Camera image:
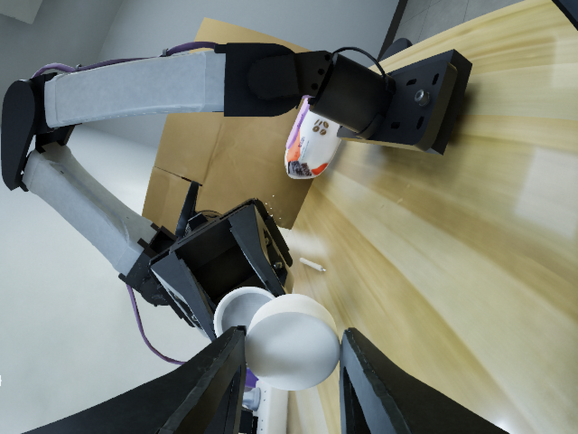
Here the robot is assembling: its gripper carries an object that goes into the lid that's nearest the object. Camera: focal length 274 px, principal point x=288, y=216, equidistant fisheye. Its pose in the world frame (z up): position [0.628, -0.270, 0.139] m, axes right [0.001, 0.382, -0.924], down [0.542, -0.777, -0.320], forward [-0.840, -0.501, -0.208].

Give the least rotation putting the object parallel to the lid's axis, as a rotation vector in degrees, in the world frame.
[-2, -11, 27]

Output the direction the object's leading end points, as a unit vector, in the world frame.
[-0.87, -0.44, -0.23]

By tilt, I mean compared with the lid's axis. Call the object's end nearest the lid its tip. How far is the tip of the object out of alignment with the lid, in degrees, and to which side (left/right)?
2 degrees, right

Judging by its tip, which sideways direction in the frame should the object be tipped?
Left

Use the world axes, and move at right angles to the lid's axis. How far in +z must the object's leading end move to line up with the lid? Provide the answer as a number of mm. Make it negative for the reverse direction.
+19

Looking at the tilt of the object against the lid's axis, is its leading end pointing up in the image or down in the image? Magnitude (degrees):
up, 29°

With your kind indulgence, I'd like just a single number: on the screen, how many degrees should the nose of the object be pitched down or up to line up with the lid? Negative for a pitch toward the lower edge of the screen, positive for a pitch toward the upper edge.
-29°

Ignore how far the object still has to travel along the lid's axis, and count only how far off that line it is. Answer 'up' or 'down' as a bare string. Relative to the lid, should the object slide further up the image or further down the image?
up
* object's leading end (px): x=293, y=325
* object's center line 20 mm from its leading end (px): x=291, y=349
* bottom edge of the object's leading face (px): x=294, y=353
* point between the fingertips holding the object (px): x=293, y=342
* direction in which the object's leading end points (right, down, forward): [0.05, -0.06, 1.00]

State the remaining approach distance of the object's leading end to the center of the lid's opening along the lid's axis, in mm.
Unclear when looking along the axis: probably 5 to 19 mm. A look from the side would settle it.
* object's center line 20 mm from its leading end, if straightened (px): x=293, y=322
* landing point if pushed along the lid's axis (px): x=293, y=326
